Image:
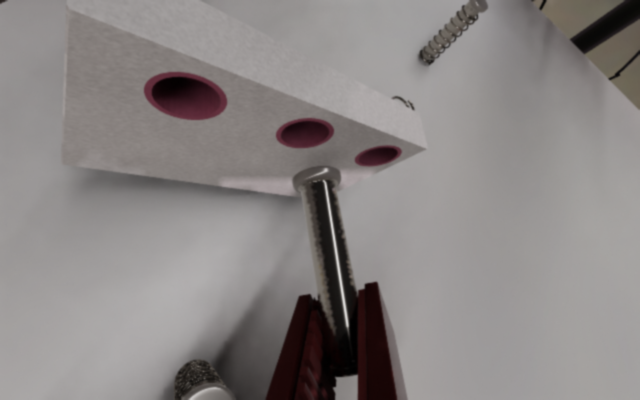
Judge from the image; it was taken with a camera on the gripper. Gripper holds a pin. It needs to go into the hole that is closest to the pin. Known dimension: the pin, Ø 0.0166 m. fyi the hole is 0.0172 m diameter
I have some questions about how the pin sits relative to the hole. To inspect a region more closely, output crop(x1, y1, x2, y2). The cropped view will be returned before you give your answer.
crop(200, 80, 500, 380)
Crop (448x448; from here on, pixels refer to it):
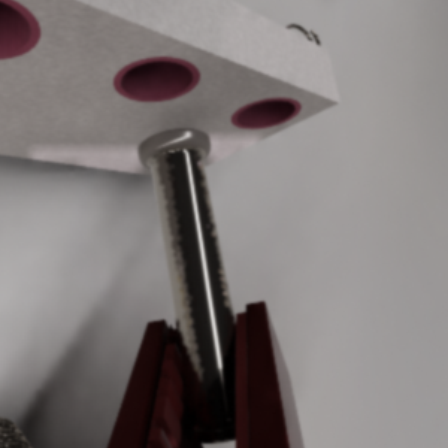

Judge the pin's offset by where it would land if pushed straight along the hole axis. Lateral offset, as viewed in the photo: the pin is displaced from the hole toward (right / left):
Right

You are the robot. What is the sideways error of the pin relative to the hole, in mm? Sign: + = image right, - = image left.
+2.1 mm

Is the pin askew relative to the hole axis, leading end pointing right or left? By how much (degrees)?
3 degrees left

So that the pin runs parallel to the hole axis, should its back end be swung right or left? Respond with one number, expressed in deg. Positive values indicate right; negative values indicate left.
-3

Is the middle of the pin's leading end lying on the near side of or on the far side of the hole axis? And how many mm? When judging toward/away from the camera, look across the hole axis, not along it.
0.2 mm to the near side

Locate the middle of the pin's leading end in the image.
(173,143)

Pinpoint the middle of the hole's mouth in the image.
(157,81)

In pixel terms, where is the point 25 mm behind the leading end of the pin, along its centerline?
(192,251)

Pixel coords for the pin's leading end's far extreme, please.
(174,156)

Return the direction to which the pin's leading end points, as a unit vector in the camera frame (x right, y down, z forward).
[-0.17, -0.94, 0.31]

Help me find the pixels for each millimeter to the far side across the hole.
2.1

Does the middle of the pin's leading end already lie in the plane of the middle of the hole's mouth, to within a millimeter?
no

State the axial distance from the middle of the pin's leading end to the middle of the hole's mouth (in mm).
16.2

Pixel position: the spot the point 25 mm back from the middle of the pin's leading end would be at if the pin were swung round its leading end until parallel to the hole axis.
(186,252)

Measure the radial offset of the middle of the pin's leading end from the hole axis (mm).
2.1
